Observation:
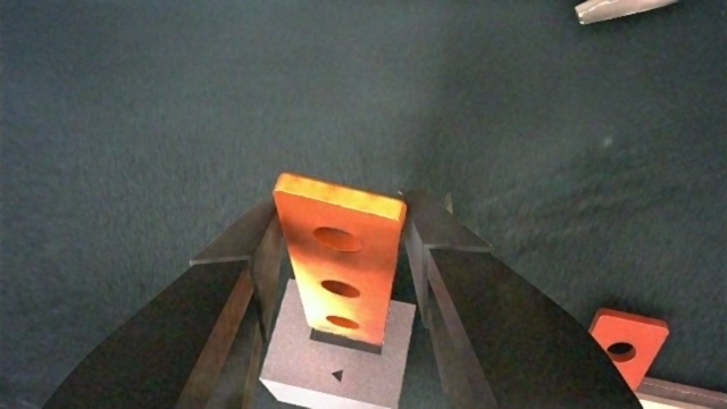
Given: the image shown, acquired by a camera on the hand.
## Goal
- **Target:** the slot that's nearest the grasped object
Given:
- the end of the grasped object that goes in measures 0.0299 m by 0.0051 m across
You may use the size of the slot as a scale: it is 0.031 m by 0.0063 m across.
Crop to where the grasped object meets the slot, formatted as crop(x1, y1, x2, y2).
crop(270, 210, 450, 390)
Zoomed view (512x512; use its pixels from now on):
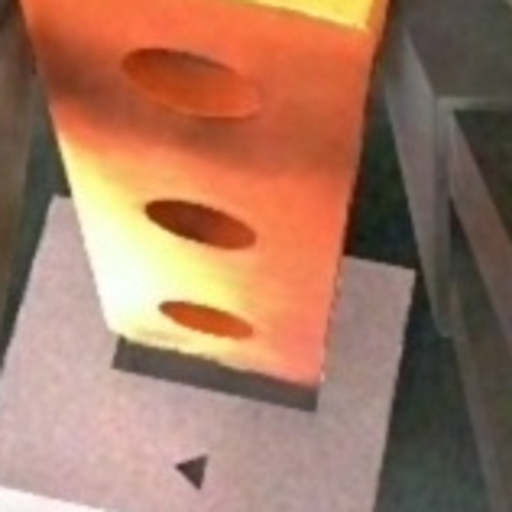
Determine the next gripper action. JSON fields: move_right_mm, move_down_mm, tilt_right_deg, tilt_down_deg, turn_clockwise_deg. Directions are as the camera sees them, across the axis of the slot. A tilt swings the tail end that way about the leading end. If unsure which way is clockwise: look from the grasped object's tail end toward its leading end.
{"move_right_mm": -0.4, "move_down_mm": -0.3, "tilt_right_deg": -1, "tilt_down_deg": 0, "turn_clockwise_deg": -2}
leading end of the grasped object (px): (216, 341)
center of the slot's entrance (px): (217, 370)
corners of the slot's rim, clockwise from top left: (121, 328), (323, 371), (315, 413), (110, 368)
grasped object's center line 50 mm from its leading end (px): (211, 218)
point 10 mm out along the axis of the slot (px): (215, 352)
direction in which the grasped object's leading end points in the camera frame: [-0.02, 0.48, 0.88]
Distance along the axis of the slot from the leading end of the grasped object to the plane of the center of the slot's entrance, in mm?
Can't tell exactly when looking along the axis: roughly 0 to 25 mm. A side view would help.
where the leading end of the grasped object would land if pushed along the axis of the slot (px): (220, 372)
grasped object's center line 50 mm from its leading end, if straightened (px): (204, 219)
